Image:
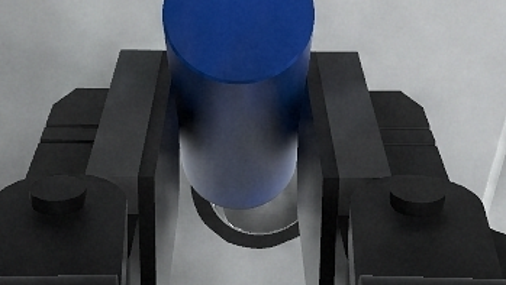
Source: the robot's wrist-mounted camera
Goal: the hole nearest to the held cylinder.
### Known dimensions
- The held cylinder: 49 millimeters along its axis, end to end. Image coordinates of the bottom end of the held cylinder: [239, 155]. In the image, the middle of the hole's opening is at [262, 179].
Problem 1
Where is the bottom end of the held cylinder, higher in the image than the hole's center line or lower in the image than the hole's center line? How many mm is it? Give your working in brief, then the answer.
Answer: Lower end at [239, 155], hole at [262, 179]
Gap along the axis ≈ 17.0 mm
Pushed straight in, it lands at [265, 191]
Its miss has a component of 12.1 px down in the image
Scale that way ≈ 6.32 px/mm
Offset = 12.1 / 6.32 = 1.9 mm
So: Lower, 1.9 mm
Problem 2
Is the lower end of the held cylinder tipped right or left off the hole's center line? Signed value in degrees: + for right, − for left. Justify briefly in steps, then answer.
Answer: Lower end at [239, 155]
30 mm back along its center line: [238, 77]
If it were straight, that would be at [180, 74]
The difference has a component of 57.4 px right
At about 8.2 px/mm, that's 57.4 / 8.2 = 7.0 mm
Its tail end leans asin(7.0 / 30) = 13° that way, so its lower end points left
So: -13
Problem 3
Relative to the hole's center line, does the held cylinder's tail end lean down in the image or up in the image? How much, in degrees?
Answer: Down, 1°
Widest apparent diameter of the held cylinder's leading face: 115 px
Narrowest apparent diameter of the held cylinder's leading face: 109 px
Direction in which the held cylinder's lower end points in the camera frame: [-0.03, 0.38, 0.93]
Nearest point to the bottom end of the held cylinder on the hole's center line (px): [236, 142]
